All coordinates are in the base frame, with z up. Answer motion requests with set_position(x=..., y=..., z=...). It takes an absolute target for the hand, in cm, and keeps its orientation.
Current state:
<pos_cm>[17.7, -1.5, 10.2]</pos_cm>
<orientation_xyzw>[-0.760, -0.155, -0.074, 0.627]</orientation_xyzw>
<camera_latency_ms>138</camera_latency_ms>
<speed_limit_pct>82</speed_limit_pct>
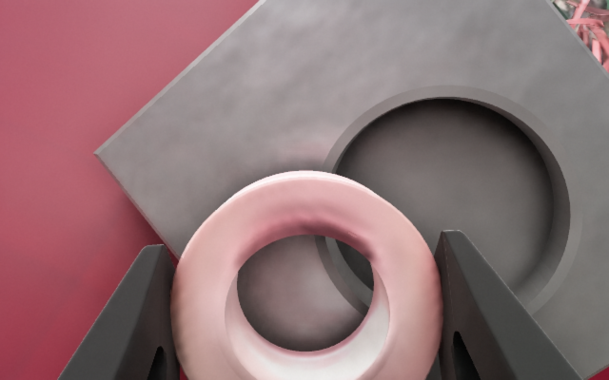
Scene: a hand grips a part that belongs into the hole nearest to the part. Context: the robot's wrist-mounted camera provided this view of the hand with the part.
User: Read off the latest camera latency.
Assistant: 138 ms
